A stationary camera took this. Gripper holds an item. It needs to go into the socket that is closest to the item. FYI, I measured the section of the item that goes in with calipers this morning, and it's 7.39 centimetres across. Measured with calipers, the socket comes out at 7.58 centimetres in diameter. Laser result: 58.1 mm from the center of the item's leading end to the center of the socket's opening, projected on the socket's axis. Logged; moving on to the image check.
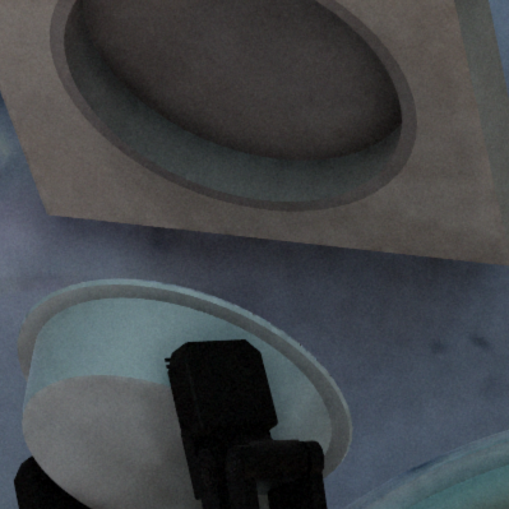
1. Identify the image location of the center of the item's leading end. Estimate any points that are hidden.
[185, 385]
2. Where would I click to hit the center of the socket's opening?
[230, 85]
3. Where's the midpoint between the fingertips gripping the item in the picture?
[126, 400]
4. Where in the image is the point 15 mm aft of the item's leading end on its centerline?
[163, 442]
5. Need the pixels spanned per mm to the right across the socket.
4.7
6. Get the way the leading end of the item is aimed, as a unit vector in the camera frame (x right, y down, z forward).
[0.30, -0.77, 0.56]
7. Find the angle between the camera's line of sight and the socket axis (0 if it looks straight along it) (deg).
52.1°
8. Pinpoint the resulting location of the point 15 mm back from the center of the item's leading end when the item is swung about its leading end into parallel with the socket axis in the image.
[162, 442]
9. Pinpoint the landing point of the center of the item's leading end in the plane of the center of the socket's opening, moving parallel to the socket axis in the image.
[266, 179]
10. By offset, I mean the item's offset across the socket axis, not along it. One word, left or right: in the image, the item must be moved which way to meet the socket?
left
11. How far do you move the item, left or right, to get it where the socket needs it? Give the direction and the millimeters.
14.8 mm left
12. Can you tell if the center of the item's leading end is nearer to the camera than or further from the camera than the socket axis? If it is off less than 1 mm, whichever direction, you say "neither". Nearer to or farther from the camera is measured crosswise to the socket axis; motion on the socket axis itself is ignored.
Further
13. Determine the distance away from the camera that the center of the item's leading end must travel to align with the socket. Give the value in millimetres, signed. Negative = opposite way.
-26.9
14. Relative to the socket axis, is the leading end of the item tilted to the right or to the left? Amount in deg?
Left, 0.8°
